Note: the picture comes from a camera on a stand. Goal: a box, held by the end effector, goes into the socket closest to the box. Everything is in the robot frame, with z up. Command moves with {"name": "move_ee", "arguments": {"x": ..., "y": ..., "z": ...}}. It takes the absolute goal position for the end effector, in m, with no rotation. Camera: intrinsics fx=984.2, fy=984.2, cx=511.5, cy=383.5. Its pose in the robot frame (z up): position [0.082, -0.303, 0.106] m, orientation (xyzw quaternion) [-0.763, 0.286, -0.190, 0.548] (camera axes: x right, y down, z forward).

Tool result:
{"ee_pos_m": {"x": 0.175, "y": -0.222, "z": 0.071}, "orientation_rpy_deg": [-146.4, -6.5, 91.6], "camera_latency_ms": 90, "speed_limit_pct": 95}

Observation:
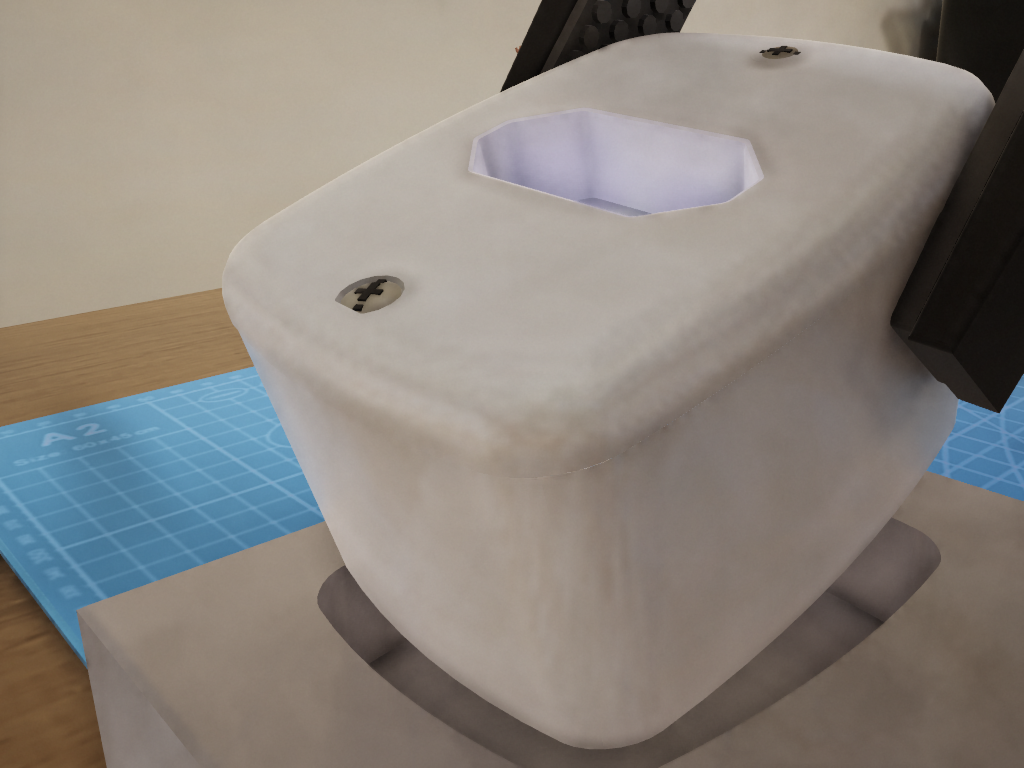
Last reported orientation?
[-146.4, -6.5, 91.6]
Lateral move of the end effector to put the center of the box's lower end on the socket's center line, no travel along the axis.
{"name": "move_ee", "arguments": {"x": 0.173, "y": -0.221, "z": 0.071}}
